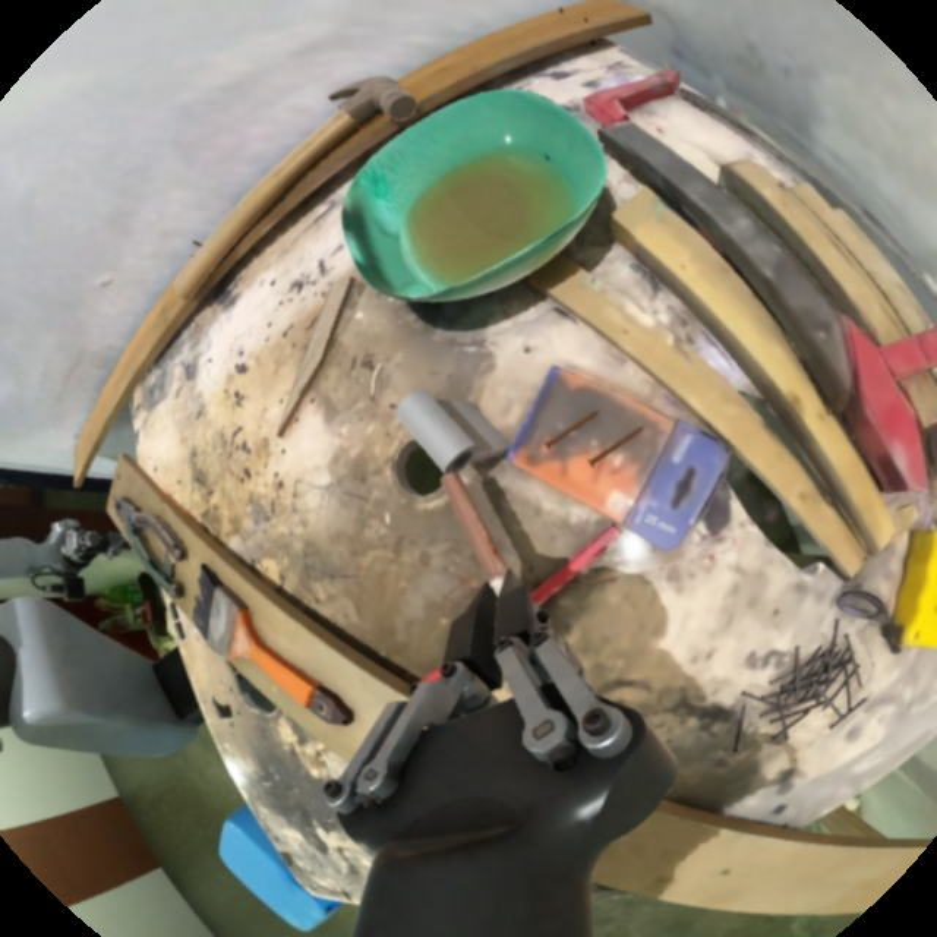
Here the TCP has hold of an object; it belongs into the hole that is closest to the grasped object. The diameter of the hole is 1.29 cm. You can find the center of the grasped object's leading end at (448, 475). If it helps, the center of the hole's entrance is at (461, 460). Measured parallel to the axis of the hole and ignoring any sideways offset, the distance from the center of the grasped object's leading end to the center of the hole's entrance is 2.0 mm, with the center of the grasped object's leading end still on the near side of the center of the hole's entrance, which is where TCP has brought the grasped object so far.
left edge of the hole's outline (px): (452, 469)
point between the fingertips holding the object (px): (503, 575)
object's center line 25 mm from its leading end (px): (471, 520)
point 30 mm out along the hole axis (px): (500, 505)
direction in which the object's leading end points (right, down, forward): [-0.44, -0.84, 0.33]
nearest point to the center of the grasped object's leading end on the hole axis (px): (464, 463)
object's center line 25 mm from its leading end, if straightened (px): (481, 513)
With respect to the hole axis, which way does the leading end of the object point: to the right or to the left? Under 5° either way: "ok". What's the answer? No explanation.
right
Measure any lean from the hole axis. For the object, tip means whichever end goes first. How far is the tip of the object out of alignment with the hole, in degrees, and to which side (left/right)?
12.9 degrees, right
